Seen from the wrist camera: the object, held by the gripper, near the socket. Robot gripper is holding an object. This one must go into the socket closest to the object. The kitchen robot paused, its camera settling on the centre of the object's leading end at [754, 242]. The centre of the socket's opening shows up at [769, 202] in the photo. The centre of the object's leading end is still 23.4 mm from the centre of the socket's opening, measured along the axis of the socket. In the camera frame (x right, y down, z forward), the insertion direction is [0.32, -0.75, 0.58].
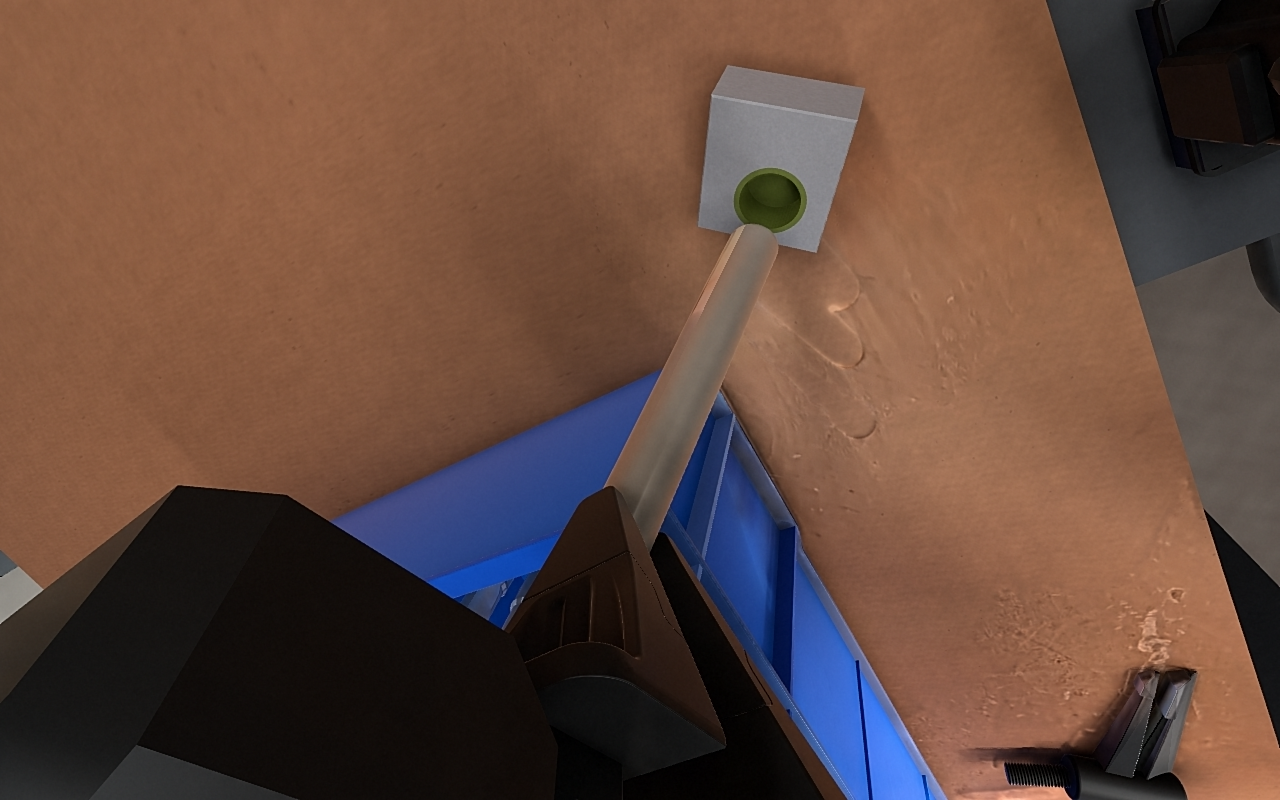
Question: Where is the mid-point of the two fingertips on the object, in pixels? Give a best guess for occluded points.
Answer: [633, 519]
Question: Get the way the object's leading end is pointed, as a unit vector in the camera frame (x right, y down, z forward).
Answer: [0.39, -0.77, 0.50]
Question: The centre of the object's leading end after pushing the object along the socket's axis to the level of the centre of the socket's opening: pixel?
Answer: [767, 205]
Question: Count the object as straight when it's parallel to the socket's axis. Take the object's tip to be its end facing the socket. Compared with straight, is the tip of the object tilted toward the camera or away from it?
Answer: The tip is tilted 5° toward the camera.
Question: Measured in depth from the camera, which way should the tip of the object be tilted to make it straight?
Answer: Away from the camera
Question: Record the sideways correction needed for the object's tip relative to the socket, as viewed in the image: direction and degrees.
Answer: Left, 4°
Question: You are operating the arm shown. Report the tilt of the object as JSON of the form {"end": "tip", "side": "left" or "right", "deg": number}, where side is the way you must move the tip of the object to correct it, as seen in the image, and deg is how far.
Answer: {"end": "tip", "side": "left", "deg": 4}
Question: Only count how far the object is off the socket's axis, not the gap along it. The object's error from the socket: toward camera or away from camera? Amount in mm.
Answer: Away from camera, 2 mm.
